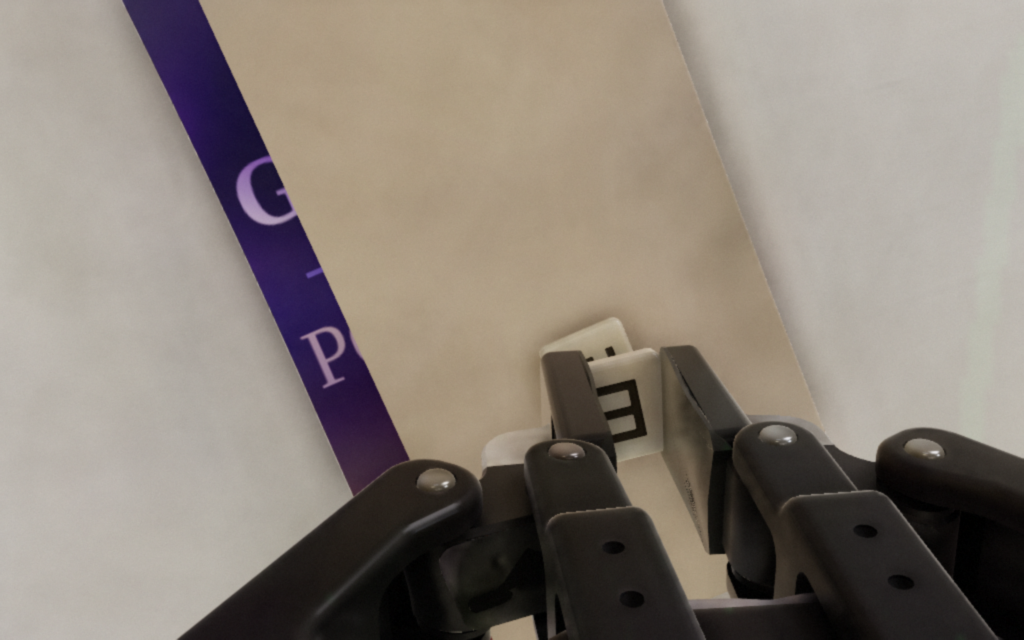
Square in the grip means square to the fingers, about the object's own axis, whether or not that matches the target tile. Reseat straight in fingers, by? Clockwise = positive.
+10°

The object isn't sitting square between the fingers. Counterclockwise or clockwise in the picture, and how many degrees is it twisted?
Counterclockwise, 10°

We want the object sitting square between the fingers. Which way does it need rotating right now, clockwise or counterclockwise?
It needs rotating clockwise, by 10°.

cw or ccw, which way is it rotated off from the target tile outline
cw

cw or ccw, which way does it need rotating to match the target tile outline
ccw

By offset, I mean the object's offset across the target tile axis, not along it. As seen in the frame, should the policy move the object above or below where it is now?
Above
